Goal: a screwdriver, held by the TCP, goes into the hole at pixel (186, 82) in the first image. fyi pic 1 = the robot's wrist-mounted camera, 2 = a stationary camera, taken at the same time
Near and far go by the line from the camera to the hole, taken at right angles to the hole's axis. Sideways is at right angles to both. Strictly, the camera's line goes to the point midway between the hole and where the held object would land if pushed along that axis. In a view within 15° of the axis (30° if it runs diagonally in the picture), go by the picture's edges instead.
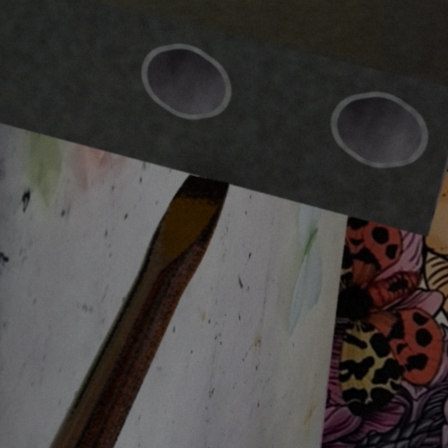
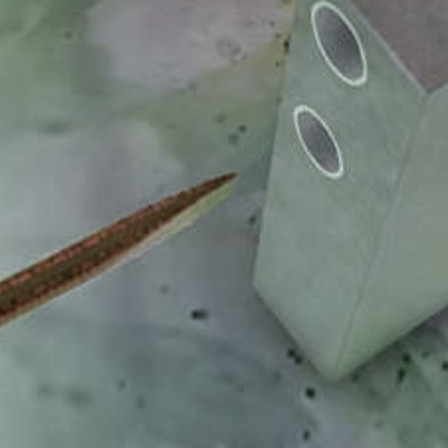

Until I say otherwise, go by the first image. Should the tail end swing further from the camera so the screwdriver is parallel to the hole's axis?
Yes
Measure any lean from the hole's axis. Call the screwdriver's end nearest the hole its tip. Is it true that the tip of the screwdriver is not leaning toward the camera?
Yes
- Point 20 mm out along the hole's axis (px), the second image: (200, 214)
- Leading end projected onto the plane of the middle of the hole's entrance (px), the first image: (249, 110)
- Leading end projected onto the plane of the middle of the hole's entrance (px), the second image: (333, 121)
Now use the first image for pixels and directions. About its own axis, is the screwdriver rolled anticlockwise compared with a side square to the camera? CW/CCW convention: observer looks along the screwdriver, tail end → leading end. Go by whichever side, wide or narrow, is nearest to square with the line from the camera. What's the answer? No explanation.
Yes
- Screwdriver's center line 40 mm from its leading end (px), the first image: (94, 420)
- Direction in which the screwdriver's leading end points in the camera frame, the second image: [0.80, -0.47, 0.38]
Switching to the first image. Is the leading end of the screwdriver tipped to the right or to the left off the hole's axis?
Left
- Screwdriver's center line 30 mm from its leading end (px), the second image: (28, 289)
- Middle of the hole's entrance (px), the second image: (318, 142)
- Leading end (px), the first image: (209, 181)
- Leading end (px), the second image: (233, 182)
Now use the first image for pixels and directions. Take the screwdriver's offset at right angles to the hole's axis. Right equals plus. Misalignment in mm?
9.0 mm
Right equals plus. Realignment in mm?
-9.0 mm
